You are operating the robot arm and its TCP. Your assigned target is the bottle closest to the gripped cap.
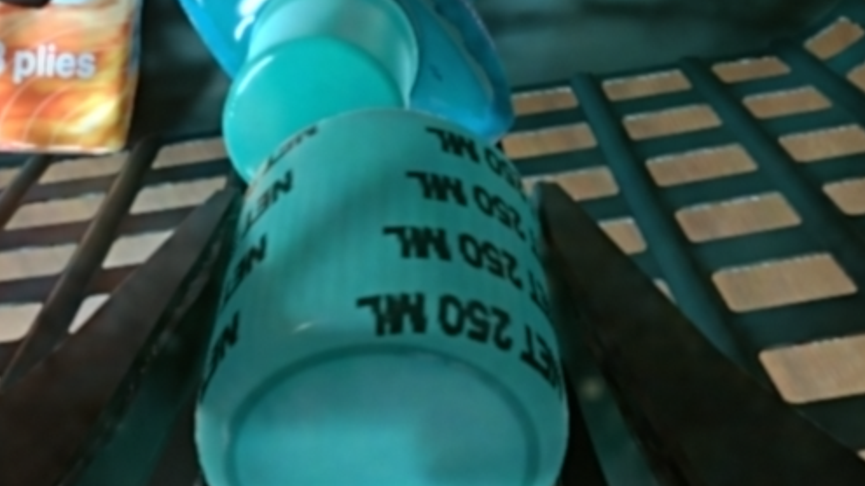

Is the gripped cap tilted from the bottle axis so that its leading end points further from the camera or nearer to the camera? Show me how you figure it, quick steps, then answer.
If it were straight, the gripped cap would be seen about 30° from end-on
It's seen about 41° from end-on
Its tail end leans 41 - 30 = 11° further from the camera, so its leading end points nearer to the camera
=> Nearer
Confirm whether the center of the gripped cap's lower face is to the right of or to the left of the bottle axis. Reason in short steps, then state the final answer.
Leading end at (388, 224), bottle at (314, 129)
Gap along the axis ≈ 13.1 mm
Pushed straight on, it lands at (389, 171)
Its miss has a component of 80.0 px to the right
Scale that way ≈ 7.63 px/mm
Offset = 80.0 / 7.63 = 10.5 mm
=> Right
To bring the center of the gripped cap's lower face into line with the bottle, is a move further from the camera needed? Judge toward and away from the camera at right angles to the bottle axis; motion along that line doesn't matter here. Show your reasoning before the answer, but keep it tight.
Leading end at (388, 224), bottle at (314, 129)
Gap along the axis ≈ 13.1 mm
Pushed straight on, it lands at (389, 171)
Its miss has a component of 32.7 px further from the camera
Scale that way ≈ 7.17 px/mm
Offset = 32.7 / 7.17 = 4.6 mm
=> No
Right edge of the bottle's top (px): (406, 140)
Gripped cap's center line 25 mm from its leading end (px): (382, 426)
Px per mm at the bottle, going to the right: 7.7
